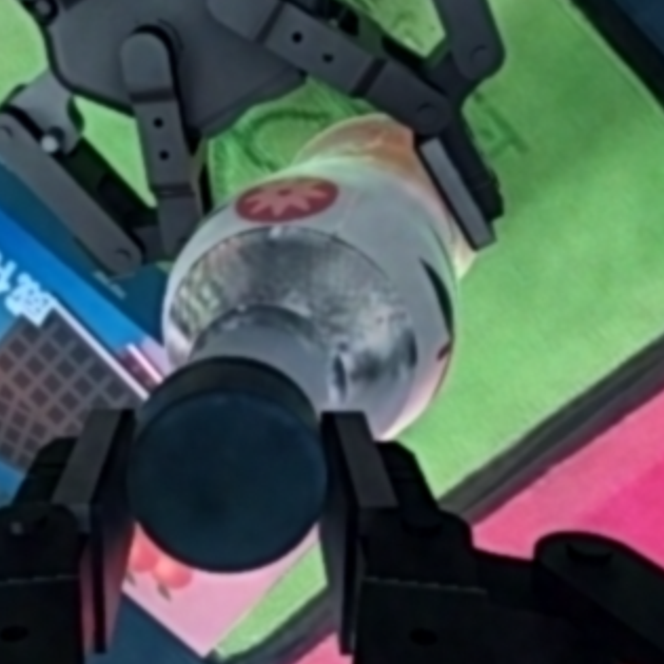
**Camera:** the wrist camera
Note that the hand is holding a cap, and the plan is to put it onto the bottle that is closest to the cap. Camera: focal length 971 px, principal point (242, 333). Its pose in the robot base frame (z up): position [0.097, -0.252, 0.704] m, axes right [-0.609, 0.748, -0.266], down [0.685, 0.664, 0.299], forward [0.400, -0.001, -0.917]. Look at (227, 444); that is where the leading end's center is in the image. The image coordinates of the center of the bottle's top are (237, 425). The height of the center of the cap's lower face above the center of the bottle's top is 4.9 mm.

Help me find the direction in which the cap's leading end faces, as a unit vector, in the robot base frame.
[0.21, -0.18, -0.96]
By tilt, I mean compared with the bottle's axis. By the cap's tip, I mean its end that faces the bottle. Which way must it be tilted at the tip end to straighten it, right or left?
right
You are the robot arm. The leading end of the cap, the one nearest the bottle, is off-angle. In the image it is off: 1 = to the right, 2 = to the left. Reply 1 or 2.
2
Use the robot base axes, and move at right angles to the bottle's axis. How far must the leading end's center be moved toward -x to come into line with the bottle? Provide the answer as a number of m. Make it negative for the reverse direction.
0.0013
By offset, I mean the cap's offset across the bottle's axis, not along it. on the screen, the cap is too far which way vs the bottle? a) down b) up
a
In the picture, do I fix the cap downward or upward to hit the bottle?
Fix it upward in the picture.
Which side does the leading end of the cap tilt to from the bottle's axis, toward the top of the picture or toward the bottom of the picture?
Down
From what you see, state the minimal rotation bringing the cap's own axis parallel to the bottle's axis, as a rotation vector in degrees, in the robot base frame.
[10, 12, 0]
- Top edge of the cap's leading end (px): (227, 353)
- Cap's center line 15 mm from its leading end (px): (226, 480)
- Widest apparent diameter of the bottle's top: 156 px
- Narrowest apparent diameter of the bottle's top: 137 px
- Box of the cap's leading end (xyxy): [133, 354, 321, 530]
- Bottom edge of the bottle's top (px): (237, 495)
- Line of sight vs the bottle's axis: 28.0°
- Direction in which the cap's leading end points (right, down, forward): [0.00, -0.26, 0.97]
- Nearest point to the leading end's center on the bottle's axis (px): (229, 436)
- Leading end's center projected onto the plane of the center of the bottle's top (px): (235, 433)
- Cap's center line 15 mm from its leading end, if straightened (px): (200, 483)
